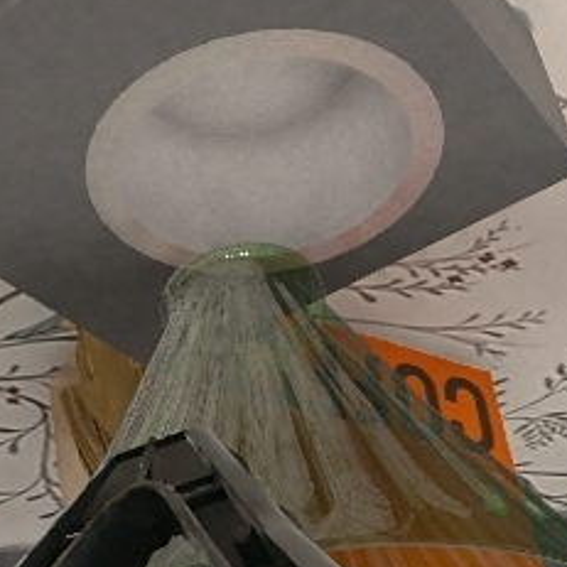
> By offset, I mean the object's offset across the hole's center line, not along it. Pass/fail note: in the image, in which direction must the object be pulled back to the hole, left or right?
Right

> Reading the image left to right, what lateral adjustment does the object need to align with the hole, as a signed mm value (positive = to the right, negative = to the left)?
+7.7 mm

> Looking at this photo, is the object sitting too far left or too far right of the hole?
It's sitting too far left.

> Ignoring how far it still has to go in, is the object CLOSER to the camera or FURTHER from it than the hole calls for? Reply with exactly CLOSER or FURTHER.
FURTHER

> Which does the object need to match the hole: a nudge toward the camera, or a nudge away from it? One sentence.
It needs a nudge toward the camera.

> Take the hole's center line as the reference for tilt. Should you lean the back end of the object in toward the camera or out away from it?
away

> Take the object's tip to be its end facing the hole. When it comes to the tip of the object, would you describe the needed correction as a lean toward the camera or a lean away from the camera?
Toward
